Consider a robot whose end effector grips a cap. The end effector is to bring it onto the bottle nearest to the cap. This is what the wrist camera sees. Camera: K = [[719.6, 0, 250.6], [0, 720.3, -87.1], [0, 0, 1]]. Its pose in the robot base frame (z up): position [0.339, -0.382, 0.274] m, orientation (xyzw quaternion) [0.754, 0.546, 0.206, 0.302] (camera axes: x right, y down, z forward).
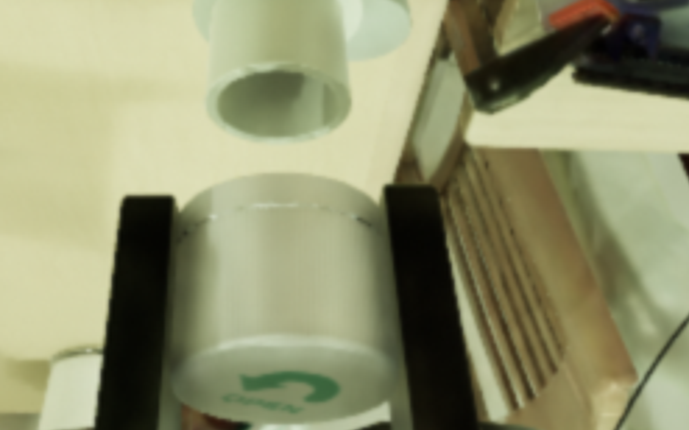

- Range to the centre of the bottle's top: 12.8 cm
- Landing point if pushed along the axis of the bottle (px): (279, 99)
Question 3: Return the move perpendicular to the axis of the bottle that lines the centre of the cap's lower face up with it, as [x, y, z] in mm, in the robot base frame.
[2.2, -0.9, 0.0]
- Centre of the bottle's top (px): (277, 107)
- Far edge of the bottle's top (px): (278, 145)
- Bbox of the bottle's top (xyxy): [204, 63, 352, 145]
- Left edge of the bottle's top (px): (204, 107)
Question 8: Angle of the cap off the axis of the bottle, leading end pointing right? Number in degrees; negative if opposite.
-1
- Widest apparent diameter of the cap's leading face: 209 px
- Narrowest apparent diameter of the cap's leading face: 103 px
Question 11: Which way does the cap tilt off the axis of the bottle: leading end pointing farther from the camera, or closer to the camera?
Farther
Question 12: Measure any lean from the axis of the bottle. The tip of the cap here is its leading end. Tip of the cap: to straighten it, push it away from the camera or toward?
Toward
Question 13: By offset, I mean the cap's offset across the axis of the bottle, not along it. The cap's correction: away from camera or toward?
Away from the camera.
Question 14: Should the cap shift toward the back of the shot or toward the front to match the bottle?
Toward the back
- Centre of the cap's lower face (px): (280, 228)
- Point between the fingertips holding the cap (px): (280, 212)
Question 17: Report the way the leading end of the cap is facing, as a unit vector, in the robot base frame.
[0.05, -0.03, -1.00]
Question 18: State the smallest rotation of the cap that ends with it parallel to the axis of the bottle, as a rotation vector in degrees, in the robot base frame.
[2, 3, 0]
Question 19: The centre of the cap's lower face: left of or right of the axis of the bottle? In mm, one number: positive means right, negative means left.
0.3
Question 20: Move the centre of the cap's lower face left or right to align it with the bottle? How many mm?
Left, 0.3 mm
